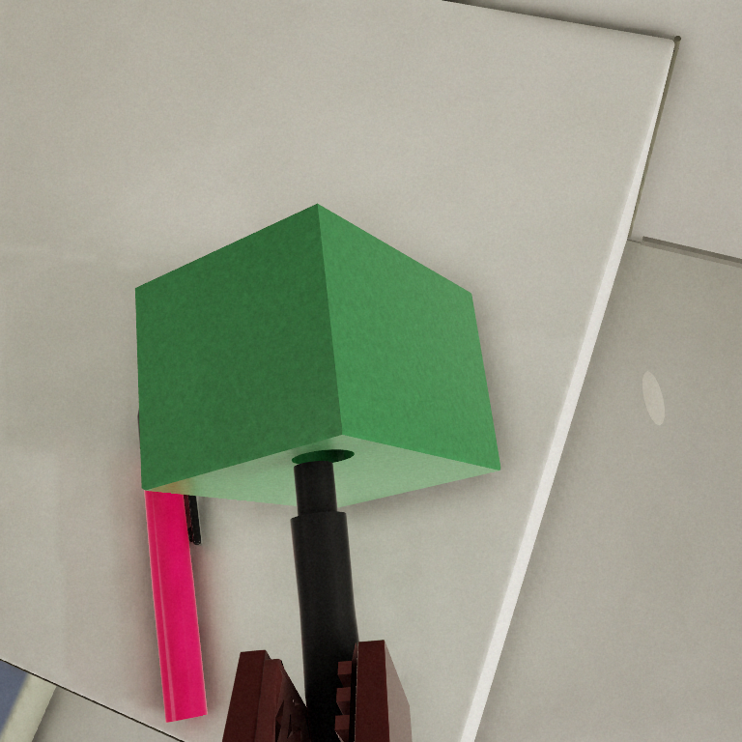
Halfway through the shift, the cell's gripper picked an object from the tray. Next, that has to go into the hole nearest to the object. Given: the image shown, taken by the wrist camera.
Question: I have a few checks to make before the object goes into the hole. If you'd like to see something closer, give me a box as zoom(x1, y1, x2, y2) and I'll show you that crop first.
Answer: zoom(180, 350, 470, 640)
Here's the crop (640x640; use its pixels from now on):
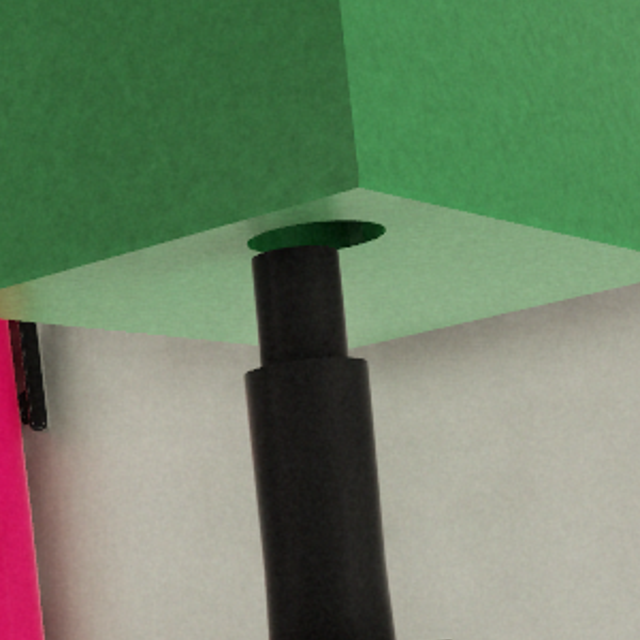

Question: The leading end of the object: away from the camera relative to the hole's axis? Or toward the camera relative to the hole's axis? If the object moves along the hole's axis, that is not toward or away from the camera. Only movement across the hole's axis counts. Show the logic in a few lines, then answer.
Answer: Leading end at (294, 256), hole at (316, 237)
Gap along the axis ≈ 2.1 mm
Pushed straight in, it lands at (292, 230)
Its miss has a component of 9.5 px toward the camera
Scale that way ≈ 2.74 px/mm
Offset = 9.5 / 2.74 = 3.5 mm
Answer: toward

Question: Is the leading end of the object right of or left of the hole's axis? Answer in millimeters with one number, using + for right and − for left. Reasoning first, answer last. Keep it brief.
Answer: Leading end at (294, 256), hole at (316, 237)
Gap along the axis ≈ 2.1 mm
Pushed straight in, it lands at (292, 230)
Its miss has a component of 23.2 px left
Scale that way ≈ 12.48 px/mm
Offset = 23.2 / 12.48 = 1.9 mm
Answer: -1.9

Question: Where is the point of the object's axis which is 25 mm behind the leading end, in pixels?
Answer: (326, 582)

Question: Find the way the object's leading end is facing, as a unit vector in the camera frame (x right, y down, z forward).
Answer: [-0.12, -0.94, 0.32]

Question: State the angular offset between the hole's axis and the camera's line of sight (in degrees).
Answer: 77 degrees

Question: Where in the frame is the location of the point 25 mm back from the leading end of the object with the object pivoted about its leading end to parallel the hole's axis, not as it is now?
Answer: (326, 582)

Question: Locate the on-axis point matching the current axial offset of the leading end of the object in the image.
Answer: (319, 262)
